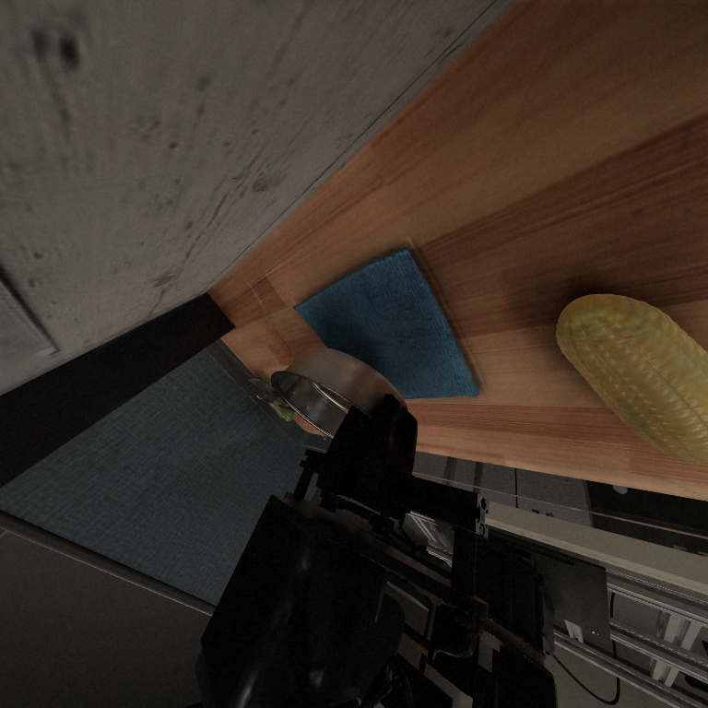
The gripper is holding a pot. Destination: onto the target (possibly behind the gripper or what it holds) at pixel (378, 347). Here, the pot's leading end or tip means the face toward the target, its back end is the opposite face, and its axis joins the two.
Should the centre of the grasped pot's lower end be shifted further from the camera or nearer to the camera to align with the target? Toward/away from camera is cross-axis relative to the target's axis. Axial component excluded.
nearer
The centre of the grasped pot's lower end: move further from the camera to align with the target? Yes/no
no
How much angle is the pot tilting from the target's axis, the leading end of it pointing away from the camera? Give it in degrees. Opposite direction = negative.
-8
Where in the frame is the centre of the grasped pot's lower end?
(352, 388)
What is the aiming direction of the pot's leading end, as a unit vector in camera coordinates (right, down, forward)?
[0.49, -0.70, 0.52]
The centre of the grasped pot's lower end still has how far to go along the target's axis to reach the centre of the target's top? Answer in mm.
28.5 mm
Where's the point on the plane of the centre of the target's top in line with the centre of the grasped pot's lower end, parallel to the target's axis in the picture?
(368, 363)
